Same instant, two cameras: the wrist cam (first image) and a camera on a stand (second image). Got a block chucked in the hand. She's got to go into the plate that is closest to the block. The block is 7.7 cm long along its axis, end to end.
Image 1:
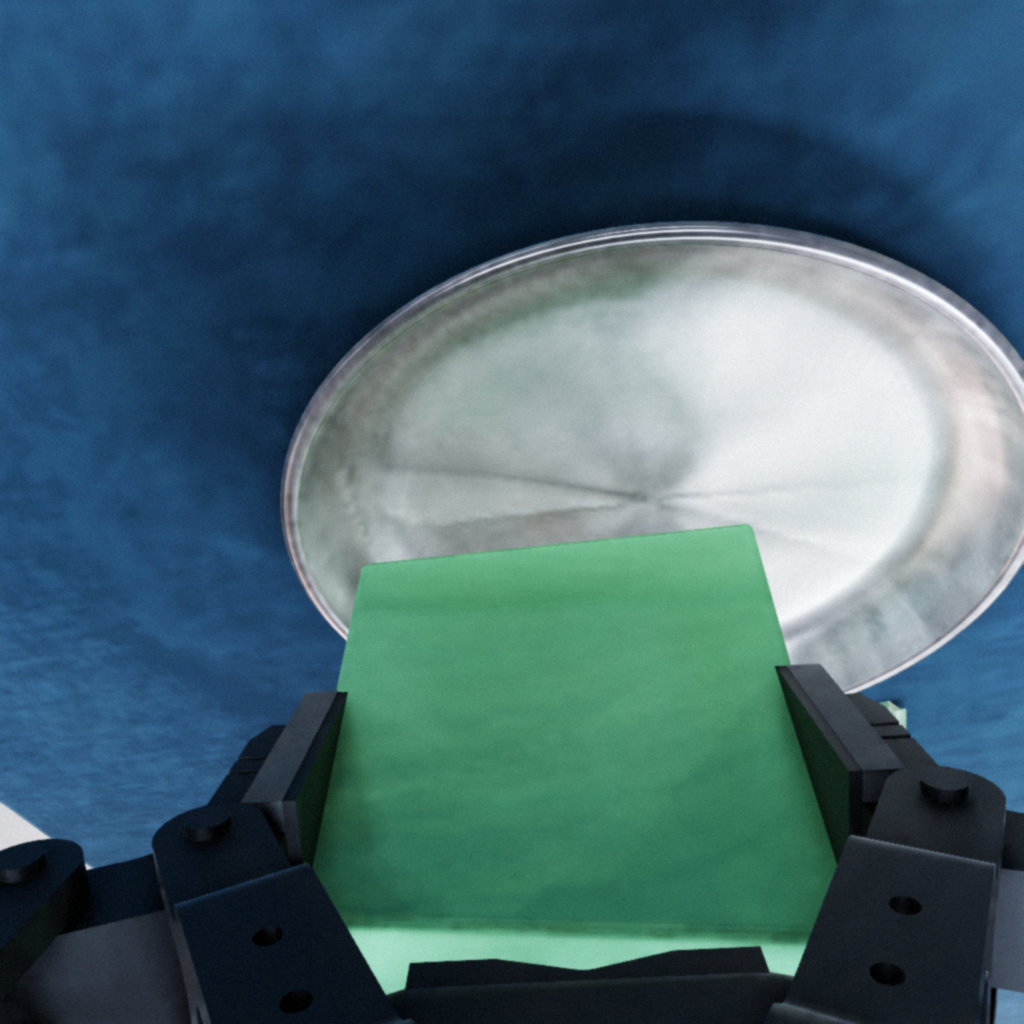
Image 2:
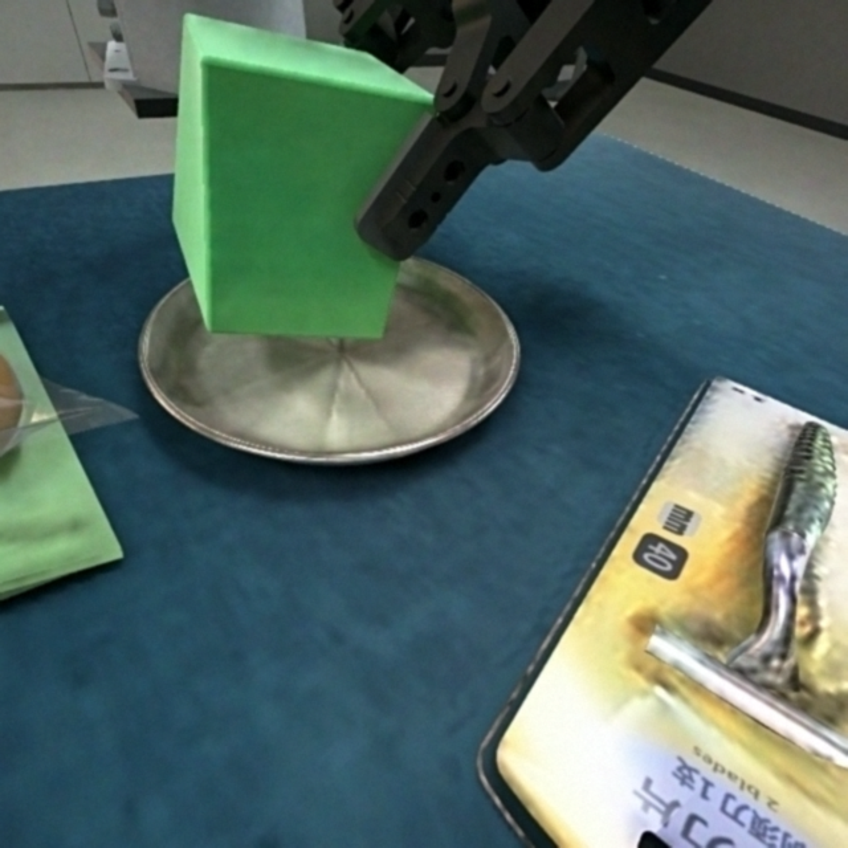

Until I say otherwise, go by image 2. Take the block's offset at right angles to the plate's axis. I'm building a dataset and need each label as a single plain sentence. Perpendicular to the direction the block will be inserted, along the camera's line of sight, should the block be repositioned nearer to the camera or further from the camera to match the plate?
It should be repositioned nearer to the camera.

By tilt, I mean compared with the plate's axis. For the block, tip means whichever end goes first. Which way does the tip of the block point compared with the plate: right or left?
Left

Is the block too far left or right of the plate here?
left

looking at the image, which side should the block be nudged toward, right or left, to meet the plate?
right
